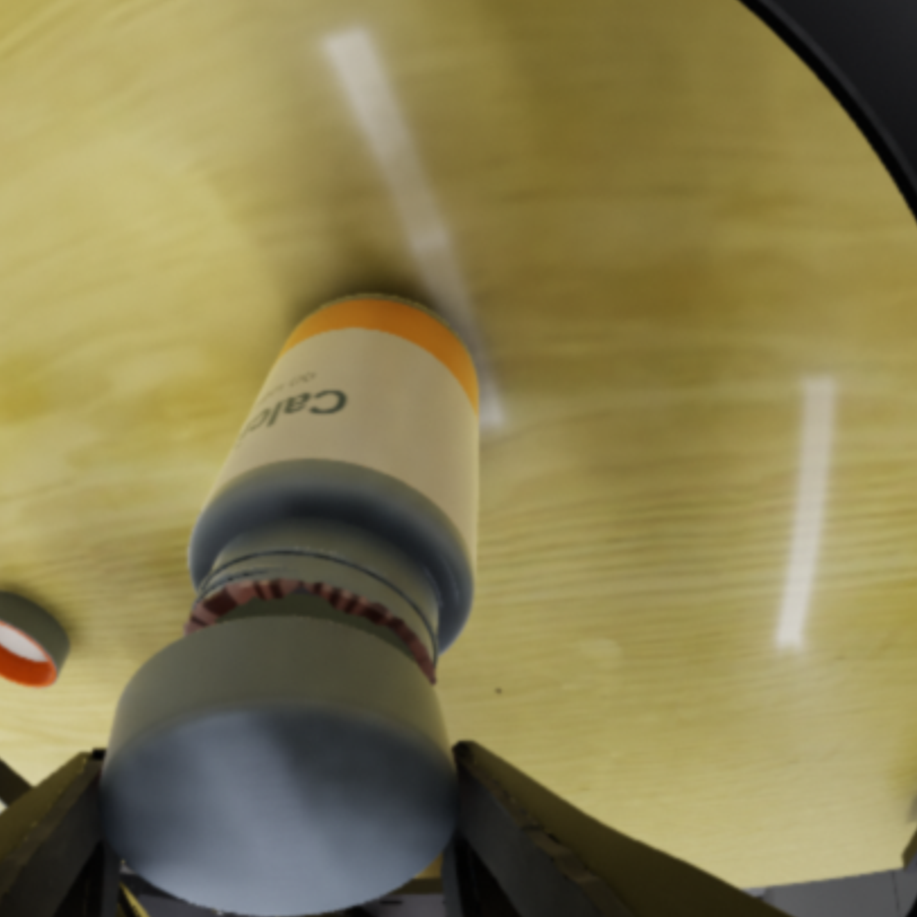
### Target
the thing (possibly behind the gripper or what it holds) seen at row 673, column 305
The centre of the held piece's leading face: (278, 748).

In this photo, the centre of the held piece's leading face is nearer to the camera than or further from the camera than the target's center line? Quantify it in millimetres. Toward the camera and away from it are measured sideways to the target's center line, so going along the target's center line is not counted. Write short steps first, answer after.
Leading end at (278, 748), target at (305, 673)
Gap along the axis ≈ 11.3 mm
Pushed straight on, it lands at (294, 689)
Its miss has a component of 17.5 px further from the camera
Scale that way ≈ 3.53 px/mm
Offset = 17.5 / 3.53 = 5.0 mm
Answer: further, 5.0 mm
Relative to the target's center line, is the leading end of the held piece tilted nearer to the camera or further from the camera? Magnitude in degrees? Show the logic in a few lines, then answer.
If it were straight, the held piece would be seen about 62° from end-on
It's seen about 47° from end-on
Its rear end leans 62 - 47 = 15° nearer to the camera, so its leading end points further from the camera
Answer: further, 15°
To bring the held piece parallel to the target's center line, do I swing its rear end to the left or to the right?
left
